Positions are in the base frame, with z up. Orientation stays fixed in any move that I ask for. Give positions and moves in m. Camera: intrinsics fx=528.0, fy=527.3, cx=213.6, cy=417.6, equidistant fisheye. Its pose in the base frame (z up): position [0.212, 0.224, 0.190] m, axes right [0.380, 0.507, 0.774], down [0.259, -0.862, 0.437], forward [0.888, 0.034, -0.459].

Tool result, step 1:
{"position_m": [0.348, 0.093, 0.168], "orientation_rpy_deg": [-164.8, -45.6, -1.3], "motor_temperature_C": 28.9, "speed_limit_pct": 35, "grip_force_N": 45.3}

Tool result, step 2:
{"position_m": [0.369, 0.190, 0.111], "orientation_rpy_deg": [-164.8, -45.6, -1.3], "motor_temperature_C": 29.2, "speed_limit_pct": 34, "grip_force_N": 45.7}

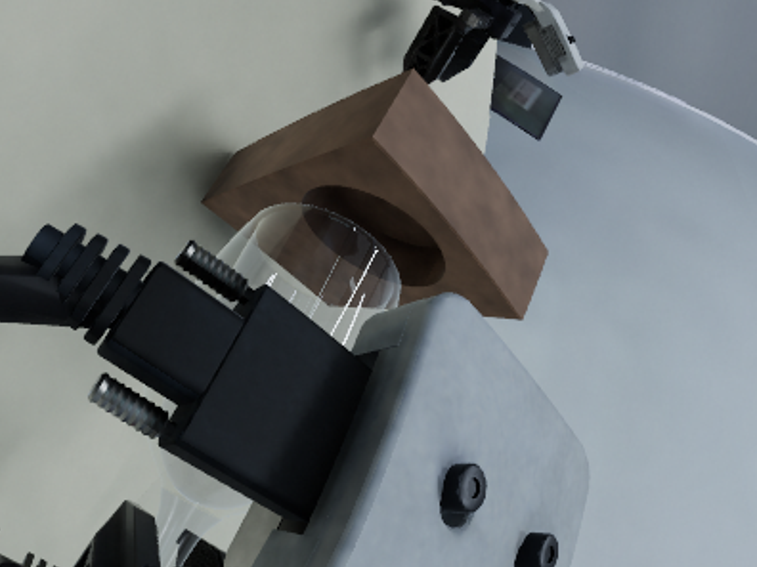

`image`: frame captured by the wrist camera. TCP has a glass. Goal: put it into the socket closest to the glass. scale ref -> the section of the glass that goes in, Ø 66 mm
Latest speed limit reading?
34%
